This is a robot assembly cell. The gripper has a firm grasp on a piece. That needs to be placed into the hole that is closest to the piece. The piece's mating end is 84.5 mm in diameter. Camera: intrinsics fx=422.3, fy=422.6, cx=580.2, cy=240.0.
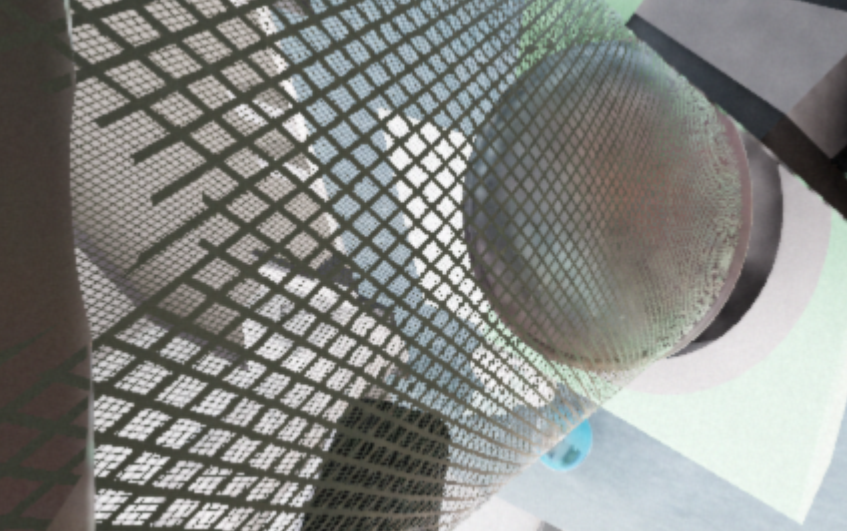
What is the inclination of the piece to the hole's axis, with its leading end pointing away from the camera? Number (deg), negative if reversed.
9

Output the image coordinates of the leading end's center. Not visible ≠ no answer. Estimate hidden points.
[583, 210]

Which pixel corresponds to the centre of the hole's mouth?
[629, 214]

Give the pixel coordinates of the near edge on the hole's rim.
[782, 222]

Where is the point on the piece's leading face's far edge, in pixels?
[468, 205]

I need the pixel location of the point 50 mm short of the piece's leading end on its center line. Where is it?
[427, 206]

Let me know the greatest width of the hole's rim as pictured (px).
294 px

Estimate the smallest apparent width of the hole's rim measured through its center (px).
250 px

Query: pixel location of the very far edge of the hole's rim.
[531, 209]

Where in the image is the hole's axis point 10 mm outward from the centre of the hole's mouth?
[610, 213]

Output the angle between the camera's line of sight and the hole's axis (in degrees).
33 degrees

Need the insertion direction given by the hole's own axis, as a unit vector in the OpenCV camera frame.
[0.64, -0.02, 0.77]

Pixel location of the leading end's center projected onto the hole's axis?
[585, 212]

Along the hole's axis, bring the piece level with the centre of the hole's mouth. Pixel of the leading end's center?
[627, 212]
